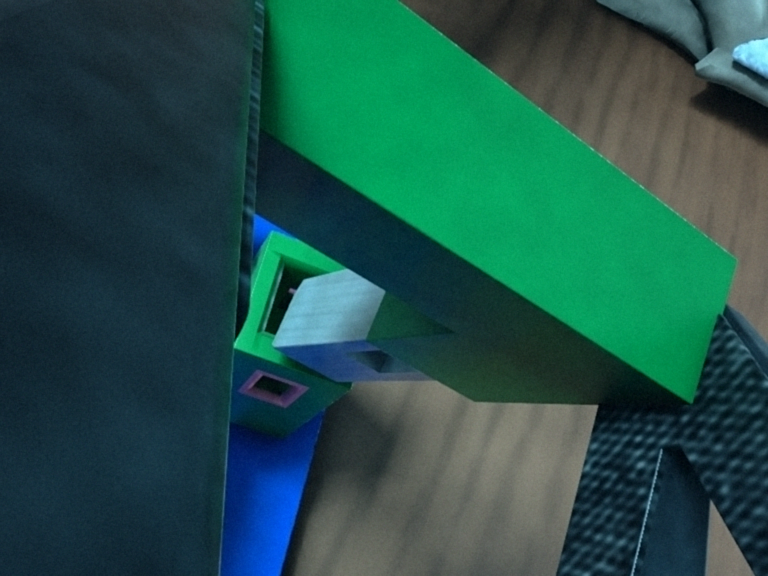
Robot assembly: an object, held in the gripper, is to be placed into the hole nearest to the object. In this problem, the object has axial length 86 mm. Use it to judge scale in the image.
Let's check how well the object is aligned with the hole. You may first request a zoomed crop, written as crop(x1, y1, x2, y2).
crop(130, 40, 510, 420)
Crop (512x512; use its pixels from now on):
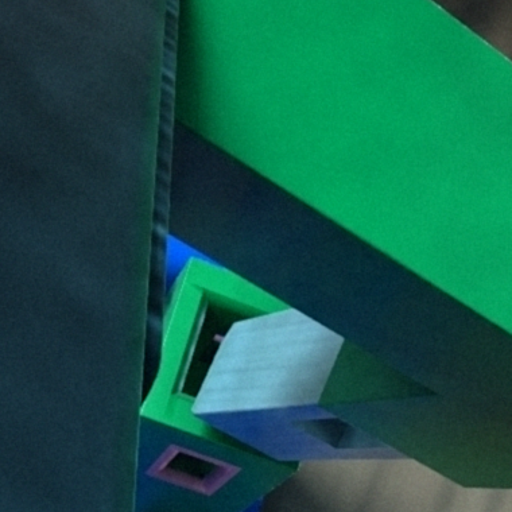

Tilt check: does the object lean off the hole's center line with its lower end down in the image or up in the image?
up

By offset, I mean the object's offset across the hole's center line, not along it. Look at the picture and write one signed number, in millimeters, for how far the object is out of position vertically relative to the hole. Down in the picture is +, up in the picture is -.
+6.6 mm

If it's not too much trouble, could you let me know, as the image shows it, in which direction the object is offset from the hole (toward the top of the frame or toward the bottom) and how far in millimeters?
Toward the bottom of the frame, 6.6 mm

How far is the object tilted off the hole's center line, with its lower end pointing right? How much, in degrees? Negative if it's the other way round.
-9.2

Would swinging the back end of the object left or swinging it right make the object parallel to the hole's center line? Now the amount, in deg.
9.2° left

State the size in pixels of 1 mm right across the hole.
6.7

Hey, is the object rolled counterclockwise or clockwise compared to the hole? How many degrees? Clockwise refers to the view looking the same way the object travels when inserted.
4.7° clockwise

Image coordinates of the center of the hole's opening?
(244, 361)

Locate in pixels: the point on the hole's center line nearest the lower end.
(253, 350)

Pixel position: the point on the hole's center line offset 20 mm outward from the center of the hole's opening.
(288, 312)

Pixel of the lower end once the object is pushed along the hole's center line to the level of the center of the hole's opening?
(229, 403)

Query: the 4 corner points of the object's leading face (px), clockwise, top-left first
(220, 337), (288, 375), (256, 450), (186, 413)

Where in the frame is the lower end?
(238, 393)

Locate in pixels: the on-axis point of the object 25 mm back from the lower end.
(326, 383)

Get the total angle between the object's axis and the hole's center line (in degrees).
16.0
